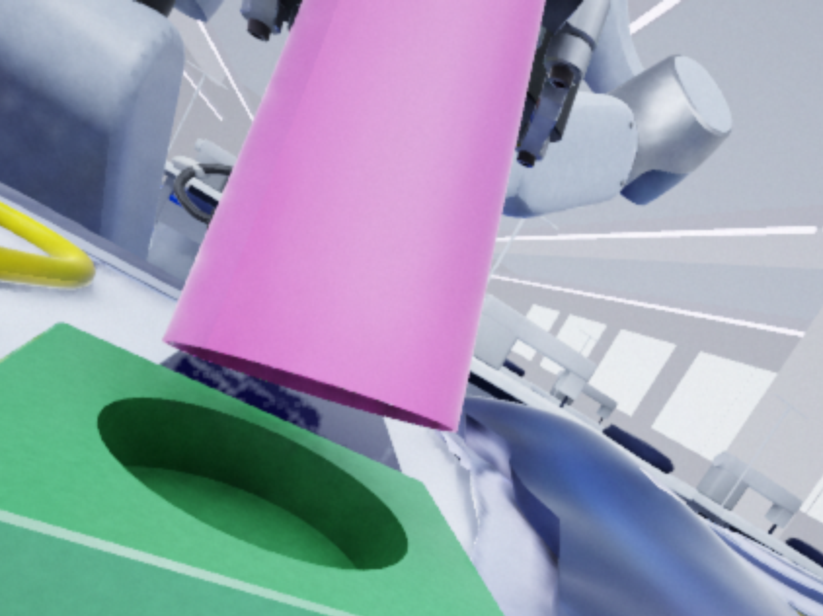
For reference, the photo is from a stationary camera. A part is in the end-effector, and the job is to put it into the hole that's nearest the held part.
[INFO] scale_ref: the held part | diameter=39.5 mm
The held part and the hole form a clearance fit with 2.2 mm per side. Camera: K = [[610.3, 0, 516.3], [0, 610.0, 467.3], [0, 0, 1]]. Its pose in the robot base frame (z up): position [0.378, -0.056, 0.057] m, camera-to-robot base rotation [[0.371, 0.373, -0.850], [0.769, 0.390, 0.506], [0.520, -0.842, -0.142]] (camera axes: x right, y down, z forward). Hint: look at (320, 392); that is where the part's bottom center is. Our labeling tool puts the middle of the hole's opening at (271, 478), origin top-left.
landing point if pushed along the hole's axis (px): (272, 478)
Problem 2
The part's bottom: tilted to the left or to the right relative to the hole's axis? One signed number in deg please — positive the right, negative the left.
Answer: 12
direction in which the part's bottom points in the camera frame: [-0.27, 0.96, -0.03]
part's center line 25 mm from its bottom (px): (370, 222)
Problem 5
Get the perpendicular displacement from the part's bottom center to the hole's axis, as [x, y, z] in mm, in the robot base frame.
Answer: [0.2, -0.1, 0.0]
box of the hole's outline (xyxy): [97, 397, 407, 569]
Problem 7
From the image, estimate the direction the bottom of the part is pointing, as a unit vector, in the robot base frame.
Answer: [0.28, 0.15, -0.95]
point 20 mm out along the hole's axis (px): (339, 356)
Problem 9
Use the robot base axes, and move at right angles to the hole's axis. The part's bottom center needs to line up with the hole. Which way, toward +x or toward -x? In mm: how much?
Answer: 0.2 mm +x
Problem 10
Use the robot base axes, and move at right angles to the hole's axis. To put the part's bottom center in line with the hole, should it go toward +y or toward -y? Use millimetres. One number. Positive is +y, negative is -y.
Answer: -0.1
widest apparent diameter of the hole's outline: 336 px
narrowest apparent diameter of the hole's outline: 112 px
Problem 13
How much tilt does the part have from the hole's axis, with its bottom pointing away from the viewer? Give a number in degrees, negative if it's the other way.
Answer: -15
